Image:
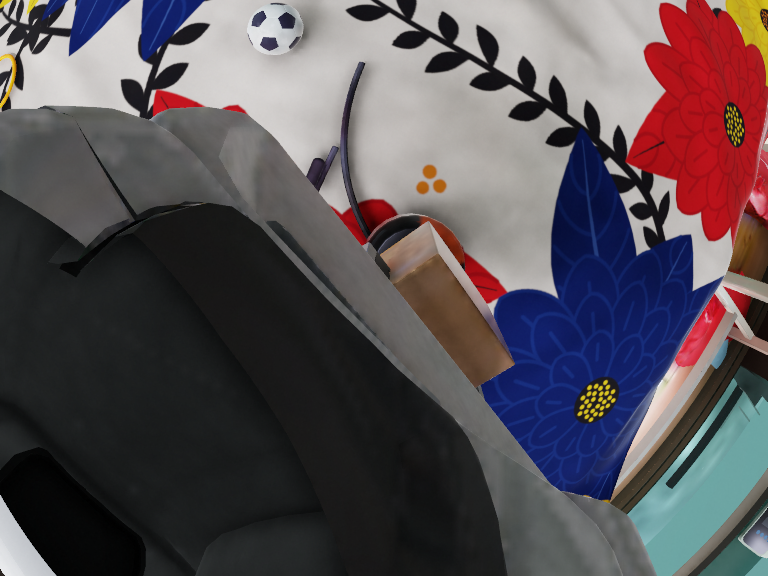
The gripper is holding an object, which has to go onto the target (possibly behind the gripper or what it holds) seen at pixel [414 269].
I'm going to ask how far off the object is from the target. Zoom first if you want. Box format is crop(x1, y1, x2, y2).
crop(310, 200, 520, 410)
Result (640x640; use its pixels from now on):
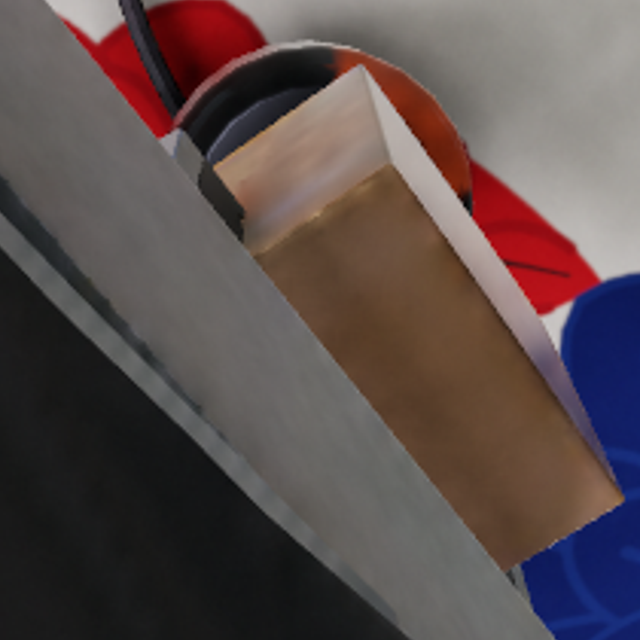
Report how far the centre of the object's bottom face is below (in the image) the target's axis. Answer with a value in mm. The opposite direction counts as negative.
11.1
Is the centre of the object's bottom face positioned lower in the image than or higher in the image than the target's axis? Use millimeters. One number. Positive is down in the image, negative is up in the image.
11.1
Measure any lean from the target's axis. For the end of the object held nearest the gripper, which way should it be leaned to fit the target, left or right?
right
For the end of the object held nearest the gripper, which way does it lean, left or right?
left
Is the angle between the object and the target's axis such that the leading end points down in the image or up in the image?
up
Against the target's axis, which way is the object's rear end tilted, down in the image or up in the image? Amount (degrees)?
down, 8 degrees
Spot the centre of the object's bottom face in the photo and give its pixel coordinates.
(319, 292)
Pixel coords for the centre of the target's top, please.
(317, 212)
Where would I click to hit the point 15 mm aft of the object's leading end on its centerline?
(321, 328)
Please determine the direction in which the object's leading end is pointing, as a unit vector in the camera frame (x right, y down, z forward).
[0.05, -0.38, 0.93]
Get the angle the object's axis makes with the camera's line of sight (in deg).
23 degrees
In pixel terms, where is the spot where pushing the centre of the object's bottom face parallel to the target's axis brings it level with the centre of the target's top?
(308, 270)
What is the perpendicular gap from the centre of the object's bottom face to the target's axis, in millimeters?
11.2 mm
